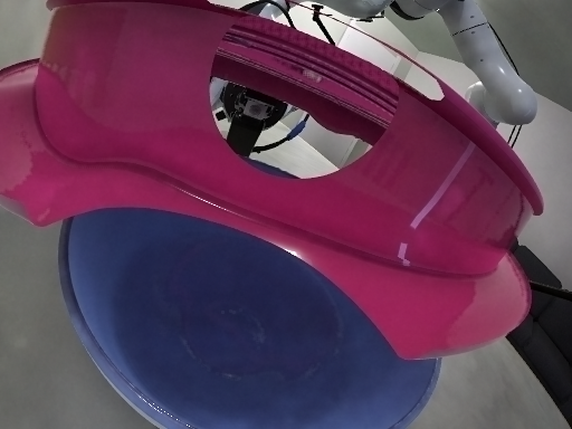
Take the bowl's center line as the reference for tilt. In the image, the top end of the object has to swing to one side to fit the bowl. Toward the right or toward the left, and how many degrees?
Toward the right, 2°
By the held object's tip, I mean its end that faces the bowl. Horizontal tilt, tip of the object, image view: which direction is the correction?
Left
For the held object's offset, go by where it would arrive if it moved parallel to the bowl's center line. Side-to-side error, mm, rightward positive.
-18.6 mm
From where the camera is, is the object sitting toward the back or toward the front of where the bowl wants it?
back
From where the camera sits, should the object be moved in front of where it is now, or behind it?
in front
